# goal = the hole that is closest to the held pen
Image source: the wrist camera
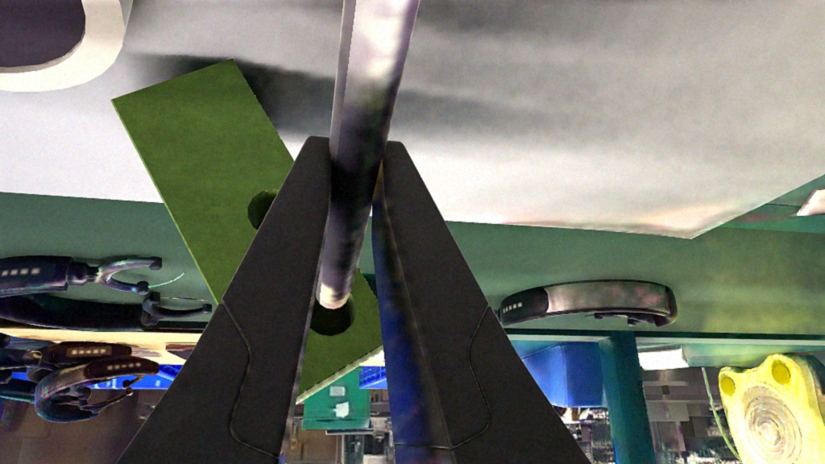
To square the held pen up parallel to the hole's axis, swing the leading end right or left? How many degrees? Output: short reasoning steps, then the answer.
Leading end at (332, 294)
50 mm back along its center line: (346, 211)
If it were straight, that would be at (344, 233)
The difference has a component of 1.0 px right
At about 4.91 px/mm, that's 1.0 / 4.91 = 0.2 mm
Its rear end leans asin(0.2 / 50) = 0° that way
Answer: 0°
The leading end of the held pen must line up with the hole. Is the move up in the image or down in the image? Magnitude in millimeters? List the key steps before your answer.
Leading end at (332, 294), hole at (330, 309)
Gap along the axis ≈ 8.0 mm
Pushed straight in, it lands at (330, 301)
Its miss has a component of 8.4 px up in the image
Scale that way ≈ 3.23 px/mm
Offset = 8.4 / 3.23 = 2.6 mm
Answer: down, 2.6 mm
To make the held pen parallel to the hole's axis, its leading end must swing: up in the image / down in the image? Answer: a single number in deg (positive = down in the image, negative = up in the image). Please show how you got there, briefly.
Leading end at (332, 294)
50 mm back along its center line: (346, 211)
If it were straight, that would be at (344, 233)
The difference has a component of 22.6 px up in the image
At about 4.51 px/mm, that's 22.6 / 4.51 = 5.0 mm
Its rear end leans asin(5.0 / 50) = 6° that way, so its leading end points down in the image
Answer: -6
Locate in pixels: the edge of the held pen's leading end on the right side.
(348, 295)
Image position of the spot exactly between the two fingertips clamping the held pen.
(359, 146)
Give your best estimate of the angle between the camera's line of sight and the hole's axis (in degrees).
13°
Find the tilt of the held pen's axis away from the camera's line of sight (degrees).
20°
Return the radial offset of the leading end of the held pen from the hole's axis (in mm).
2.6 mm
